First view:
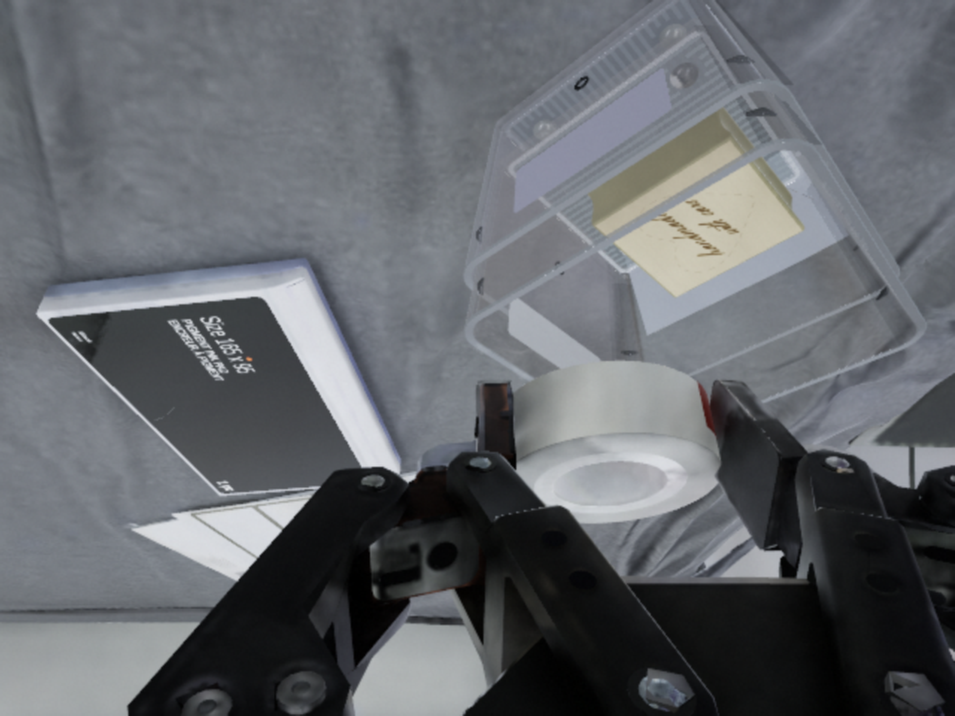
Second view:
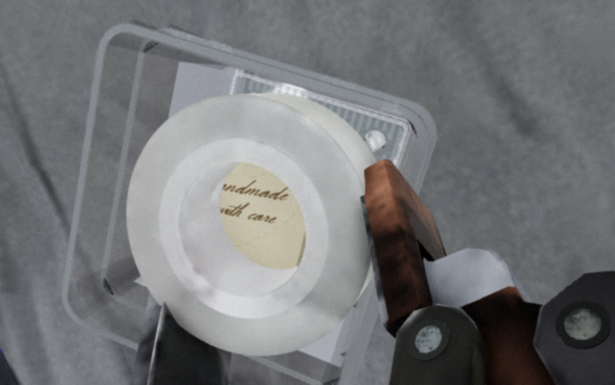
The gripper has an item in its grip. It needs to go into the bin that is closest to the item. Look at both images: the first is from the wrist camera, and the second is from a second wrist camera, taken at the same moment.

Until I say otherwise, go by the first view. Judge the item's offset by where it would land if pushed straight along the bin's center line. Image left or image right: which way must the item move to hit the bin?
Image right
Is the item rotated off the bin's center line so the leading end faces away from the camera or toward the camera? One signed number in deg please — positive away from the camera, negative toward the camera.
-2
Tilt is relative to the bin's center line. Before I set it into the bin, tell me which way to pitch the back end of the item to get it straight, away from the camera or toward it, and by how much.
Toward the camera by 2°
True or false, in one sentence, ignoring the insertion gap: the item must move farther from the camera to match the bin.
True, it must move farther from the camera.
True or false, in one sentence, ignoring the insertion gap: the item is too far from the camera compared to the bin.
False, it is not too far from the camera.
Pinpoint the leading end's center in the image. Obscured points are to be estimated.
[601, 416]
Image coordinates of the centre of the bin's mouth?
[696, 334]
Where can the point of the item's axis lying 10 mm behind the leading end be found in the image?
[605, 451]
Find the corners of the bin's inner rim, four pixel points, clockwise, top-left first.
[460, 331], [793, 137], [924, 337], [641, 447]
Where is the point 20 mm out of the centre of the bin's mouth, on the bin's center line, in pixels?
[711, 393]
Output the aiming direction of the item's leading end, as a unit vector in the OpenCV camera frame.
[-0.01, -0.83, 0.55]
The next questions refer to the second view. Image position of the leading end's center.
[274, 211]
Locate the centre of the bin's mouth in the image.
[220, 230]
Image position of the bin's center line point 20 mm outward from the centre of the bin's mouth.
[186, 250]
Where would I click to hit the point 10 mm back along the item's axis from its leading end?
[257, 220]
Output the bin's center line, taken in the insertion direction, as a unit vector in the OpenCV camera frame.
[0.30, -0.21, 0.93]
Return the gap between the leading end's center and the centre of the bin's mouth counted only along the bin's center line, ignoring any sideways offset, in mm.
27.8
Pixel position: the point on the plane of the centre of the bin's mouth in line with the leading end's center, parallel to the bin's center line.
[310, 187]
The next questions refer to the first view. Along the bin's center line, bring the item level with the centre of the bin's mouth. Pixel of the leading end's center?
[589, 330]
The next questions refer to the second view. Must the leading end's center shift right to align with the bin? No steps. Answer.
no
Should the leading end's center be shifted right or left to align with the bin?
left
